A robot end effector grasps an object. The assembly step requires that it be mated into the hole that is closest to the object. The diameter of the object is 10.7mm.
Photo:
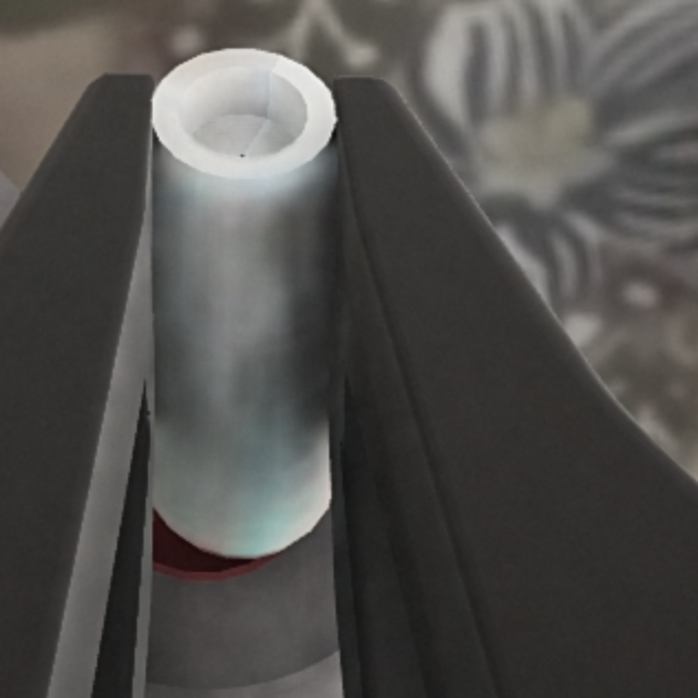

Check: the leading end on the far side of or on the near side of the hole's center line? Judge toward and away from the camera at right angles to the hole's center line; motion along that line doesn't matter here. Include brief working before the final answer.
Leading end at (238, 486), hole at (201, 482)
Gap along the axis ≈ 2.4 mm
Pushed straight in, it lands at (238, 514)
Its miss has a component of 30.9 px to the near side
Scale that way ≈ 15.07 px/mm
Offset = 30.9 / 15.07 = 2.1 mm
Final answer: near side

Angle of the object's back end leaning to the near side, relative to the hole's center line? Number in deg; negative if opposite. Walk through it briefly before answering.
If it were straight, the object would be seen about 38° from end-on
It's seen about 37° from end-on
Its back end leans 38 - 37 = 1° to the near side, so its leading end points to the far side
Final answer: 1

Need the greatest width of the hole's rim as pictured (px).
199 px

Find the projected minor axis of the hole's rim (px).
170 px

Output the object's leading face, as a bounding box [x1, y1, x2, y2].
[143, 406, 334, 572]

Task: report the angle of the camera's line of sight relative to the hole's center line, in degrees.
38°

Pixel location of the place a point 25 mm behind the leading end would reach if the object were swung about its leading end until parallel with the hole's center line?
(240, 155)
